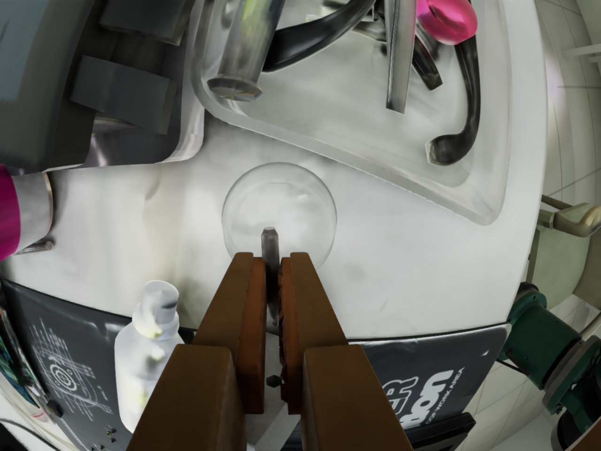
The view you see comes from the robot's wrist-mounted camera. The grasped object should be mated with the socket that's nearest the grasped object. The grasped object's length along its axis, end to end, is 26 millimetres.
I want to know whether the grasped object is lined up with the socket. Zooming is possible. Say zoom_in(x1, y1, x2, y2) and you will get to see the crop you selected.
zoom_in(160, 201, 410, 451)
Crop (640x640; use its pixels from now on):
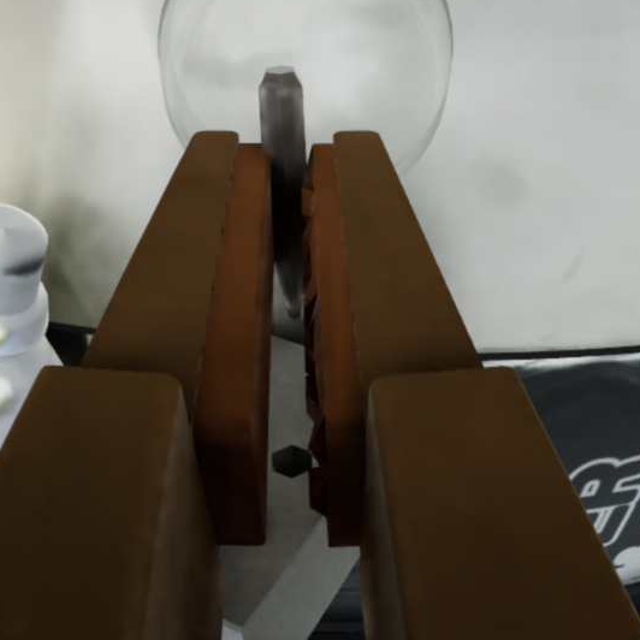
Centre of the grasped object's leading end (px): (294, 315)
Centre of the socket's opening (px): (291, 461)
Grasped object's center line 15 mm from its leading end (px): (286, 185)
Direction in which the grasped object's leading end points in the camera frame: [0.01, 0.96, 0.26]
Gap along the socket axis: 23.1 mm
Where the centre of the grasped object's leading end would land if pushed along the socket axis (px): (305, 460)
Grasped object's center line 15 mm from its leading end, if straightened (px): (287, 186)
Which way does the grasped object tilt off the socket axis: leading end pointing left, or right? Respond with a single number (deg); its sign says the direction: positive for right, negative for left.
1
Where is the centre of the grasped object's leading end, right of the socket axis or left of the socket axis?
Right
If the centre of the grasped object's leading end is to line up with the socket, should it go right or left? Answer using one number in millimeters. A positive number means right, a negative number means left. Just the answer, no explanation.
-1.6
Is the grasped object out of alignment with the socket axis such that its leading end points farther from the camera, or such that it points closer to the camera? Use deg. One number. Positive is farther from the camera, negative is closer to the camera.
0
